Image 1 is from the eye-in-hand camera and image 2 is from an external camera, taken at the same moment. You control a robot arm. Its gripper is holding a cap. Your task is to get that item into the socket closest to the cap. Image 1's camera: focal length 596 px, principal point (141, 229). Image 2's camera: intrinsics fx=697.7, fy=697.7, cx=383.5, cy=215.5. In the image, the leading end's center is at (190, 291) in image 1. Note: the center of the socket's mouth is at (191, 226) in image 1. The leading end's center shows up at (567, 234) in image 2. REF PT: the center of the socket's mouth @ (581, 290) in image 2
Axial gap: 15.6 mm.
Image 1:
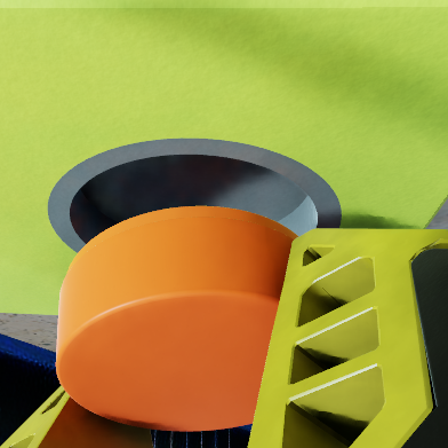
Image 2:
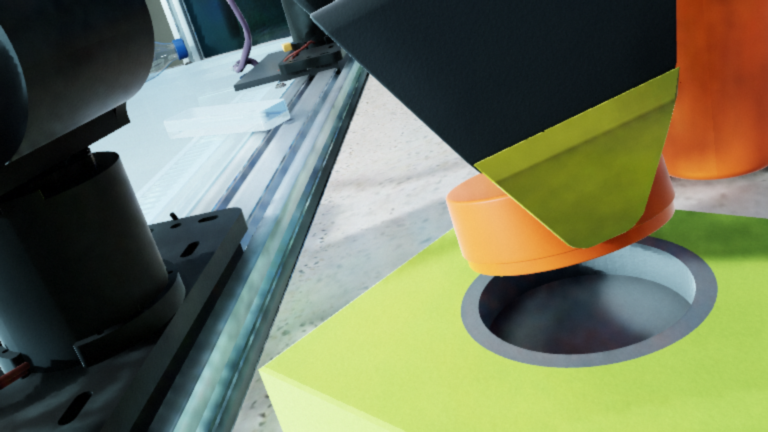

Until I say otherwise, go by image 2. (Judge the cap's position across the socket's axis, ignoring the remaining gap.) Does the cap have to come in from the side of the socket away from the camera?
Yes
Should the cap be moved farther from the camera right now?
No
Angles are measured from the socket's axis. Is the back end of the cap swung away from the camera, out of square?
Yes
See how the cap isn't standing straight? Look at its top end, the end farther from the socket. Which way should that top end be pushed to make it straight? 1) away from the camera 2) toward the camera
2
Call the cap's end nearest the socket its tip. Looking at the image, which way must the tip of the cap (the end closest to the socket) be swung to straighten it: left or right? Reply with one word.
left
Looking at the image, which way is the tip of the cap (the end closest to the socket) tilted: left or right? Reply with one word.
right
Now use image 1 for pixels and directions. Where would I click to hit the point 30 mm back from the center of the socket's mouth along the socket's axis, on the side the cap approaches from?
(186, 365)
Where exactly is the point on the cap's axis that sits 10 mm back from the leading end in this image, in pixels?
(193, 335)
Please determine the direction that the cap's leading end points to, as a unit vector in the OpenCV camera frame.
[-0.01, -0.75, 0.66]
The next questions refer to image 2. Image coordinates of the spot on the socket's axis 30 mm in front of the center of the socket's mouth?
(562, 181)
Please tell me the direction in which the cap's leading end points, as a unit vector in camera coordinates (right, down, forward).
[0.33, 0.93, 0.16]
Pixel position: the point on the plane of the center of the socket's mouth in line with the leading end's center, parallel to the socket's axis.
(577, 289)
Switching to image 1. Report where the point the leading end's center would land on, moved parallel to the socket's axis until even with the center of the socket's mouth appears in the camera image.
(192, 223)
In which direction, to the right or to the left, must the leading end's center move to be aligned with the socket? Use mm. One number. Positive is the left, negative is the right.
0
